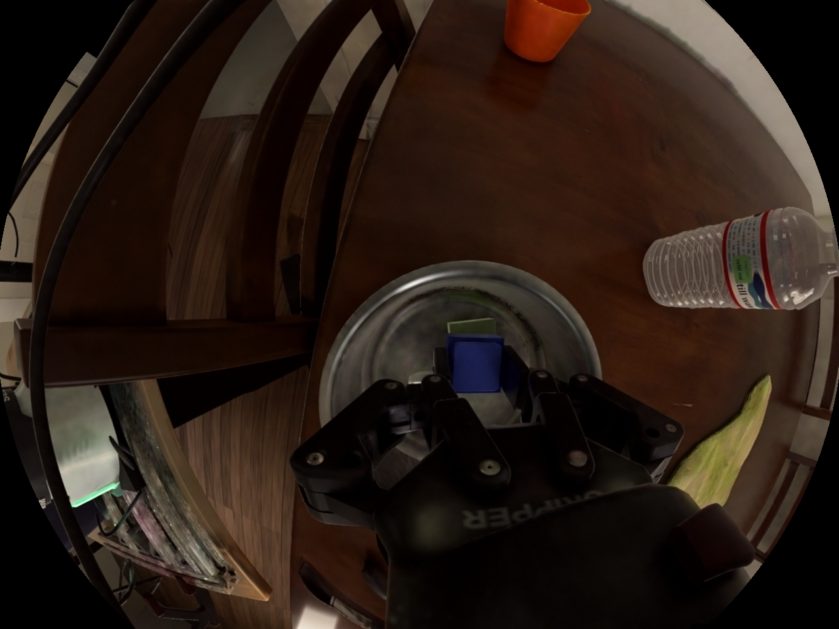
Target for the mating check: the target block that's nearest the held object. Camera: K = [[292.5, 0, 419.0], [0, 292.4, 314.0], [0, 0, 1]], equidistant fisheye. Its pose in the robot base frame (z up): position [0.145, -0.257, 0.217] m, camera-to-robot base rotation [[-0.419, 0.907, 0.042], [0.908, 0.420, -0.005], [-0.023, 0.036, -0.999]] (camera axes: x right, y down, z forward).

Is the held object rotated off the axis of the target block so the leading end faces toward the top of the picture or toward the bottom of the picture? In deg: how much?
up, 0.5°
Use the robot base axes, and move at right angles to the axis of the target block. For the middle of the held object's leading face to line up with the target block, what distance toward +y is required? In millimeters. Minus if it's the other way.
3.1
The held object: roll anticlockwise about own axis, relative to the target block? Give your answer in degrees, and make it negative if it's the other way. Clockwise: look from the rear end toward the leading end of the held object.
-8.1
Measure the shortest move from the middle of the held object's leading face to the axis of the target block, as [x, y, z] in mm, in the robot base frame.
[-8.4, 3.1, 0.0]
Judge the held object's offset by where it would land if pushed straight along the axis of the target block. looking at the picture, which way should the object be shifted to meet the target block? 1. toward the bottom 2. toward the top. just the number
2
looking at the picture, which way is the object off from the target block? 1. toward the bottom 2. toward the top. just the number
1
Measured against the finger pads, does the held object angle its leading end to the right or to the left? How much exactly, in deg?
left, 0.7°
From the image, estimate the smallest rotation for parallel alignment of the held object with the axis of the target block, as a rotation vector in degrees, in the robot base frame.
[2, 1, 0]
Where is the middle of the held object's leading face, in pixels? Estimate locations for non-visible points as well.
(469, 359)
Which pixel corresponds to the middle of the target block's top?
(474, 344)
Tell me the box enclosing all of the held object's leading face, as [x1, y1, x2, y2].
[442, 332, 495, 383]
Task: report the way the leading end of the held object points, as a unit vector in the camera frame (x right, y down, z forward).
[-0.02, -0.04, 1.00]
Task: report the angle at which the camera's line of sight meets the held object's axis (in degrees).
15.6°
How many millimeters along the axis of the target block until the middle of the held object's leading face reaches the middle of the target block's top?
Unclear from nearly end-on: probably 6 to 27 mm. A look from the side would settle it.
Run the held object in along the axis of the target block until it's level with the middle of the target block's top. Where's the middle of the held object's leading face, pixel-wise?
(465, 354)
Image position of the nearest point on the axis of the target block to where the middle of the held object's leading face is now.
(479, 348)
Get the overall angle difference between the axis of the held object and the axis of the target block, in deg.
2.3°
